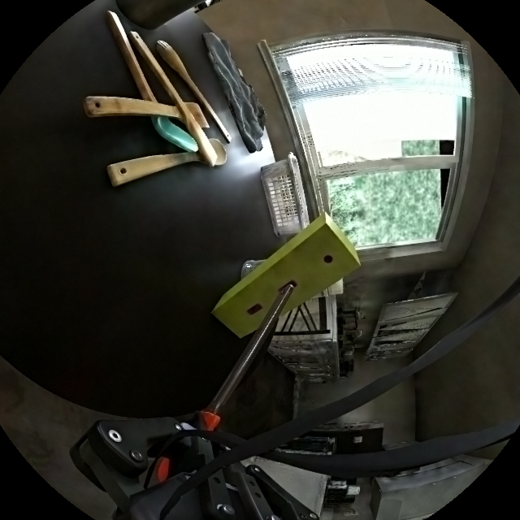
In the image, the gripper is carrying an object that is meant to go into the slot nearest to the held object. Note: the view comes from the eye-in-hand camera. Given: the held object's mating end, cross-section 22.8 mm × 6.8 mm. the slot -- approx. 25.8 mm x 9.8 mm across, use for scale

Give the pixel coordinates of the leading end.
[288, 287]
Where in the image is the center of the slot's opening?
[287, 287]
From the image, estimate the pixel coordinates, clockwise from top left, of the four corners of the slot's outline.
[278, 289], [292, 279], [297, 285], [283, 294]
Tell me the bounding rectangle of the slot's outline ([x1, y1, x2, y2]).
[278, 279, 297, 294]
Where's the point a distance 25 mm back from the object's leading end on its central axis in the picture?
[281, 299]
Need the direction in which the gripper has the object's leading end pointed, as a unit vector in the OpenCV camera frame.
[0.43, -0.48, 0.76]
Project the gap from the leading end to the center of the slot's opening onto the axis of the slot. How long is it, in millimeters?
9 mm
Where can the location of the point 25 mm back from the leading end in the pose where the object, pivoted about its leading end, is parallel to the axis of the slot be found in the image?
[285, 299]
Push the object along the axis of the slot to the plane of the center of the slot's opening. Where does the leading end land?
[289, 283]
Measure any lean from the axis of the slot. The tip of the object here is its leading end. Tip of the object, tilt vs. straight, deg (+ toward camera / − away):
6°
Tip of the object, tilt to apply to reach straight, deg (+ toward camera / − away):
-6°
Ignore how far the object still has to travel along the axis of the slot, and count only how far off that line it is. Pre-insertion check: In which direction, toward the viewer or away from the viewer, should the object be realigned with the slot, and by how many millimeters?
Away from the viewer, 7 mm
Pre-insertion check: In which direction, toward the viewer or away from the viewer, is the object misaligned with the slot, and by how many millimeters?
Toward the viewer, 7 mm
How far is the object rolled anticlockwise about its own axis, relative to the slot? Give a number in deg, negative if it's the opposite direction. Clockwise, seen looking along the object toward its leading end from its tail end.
3
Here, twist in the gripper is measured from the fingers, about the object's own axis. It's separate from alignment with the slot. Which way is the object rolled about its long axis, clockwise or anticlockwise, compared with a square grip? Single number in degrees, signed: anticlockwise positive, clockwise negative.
2
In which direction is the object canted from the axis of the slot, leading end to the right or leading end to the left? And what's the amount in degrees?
9 degrees right
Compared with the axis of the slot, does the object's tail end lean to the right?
no
